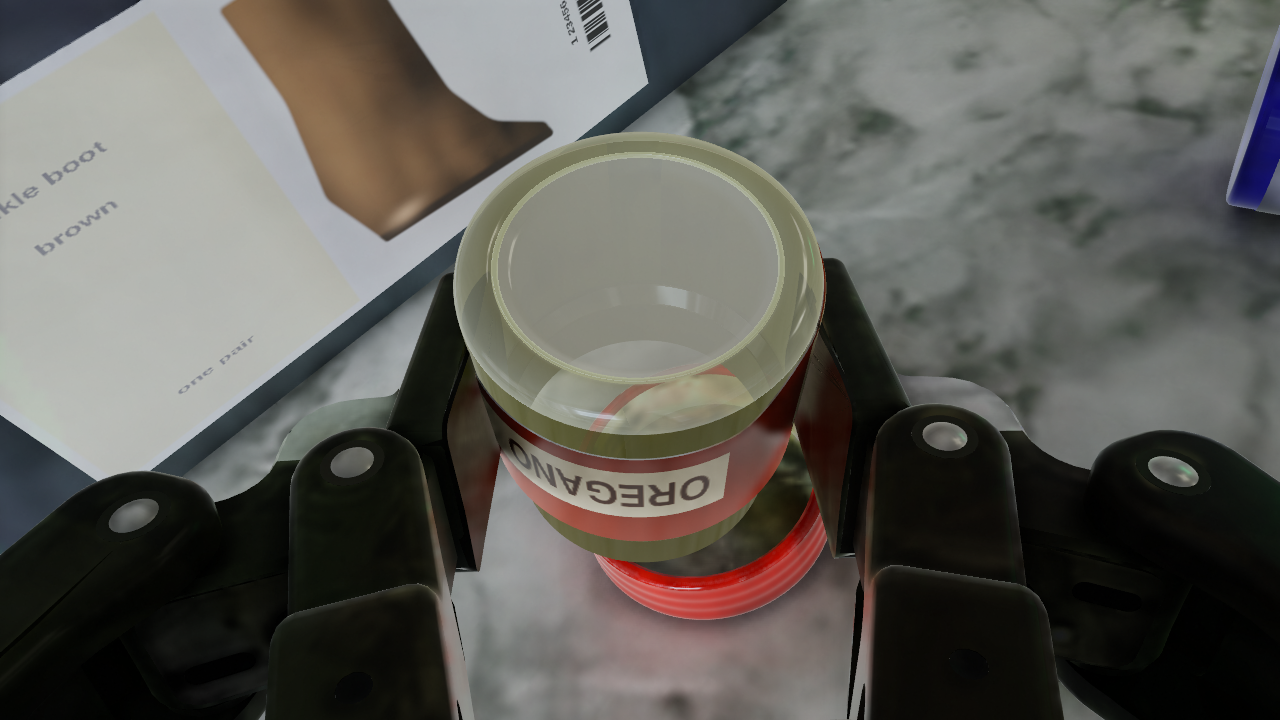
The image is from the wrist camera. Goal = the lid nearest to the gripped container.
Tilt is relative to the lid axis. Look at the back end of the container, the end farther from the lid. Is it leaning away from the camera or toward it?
Toward it
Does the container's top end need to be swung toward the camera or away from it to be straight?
The top end needs to be swung away from the camera.
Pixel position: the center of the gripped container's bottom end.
(643, 443)
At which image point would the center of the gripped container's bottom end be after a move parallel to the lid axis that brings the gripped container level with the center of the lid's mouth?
(653, 467)
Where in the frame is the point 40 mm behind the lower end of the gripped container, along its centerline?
(637, 298)
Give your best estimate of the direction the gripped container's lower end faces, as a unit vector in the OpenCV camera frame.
[0.02, 0.53, 0.85]
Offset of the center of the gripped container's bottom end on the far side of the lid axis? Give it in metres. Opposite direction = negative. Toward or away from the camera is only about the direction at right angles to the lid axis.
0.0024
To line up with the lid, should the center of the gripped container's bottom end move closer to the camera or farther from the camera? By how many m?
closer, 0.0024 m
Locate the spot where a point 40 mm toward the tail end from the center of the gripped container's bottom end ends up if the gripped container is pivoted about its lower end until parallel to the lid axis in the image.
(578, 279)
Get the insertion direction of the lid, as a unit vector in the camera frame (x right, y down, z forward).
[0.21, 0.60, 0.77]
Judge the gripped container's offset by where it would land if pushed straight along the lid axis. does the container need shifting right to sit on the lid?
yes
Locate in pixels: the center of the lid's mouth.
(696, 464)
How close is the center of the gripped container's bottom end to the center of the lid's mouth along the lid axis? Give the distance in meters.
0.0078 m
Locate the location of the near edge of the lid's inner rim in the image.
(736, 570)
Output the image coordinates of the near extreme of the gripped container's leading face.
(679, 557)
